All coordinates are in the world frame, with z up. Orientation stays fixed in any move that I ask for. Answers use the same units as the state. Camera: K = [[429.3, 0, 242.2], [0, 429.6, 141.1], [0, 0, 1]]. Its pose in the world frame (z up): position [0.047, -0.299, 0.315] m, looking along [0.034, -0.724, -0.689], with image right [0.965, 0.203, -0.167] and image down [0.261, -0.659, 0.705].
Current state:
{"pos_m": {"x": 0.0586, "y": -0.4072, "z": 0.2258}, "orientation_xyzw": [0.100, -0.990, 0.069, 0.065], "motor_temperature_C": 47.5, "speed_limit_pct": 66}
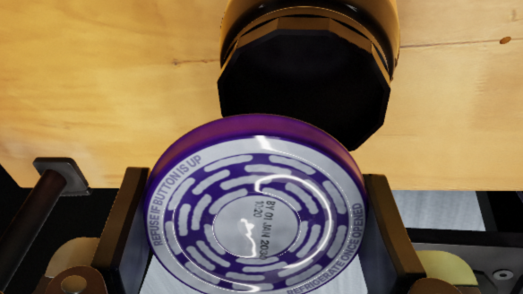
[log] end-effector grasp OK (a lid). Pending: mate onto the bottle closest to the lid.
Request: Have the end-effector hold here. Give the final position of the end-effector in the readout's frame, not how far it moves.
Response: {"x": 0.0586, "y": -0.4072, "z": 0.2258}

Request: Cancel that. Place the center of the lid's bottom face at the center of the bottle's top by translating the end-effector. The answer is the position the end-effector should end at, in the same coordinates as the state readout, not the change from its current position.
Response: {"x": 0.0661, "y": -0.3949, "z": 0.1867}
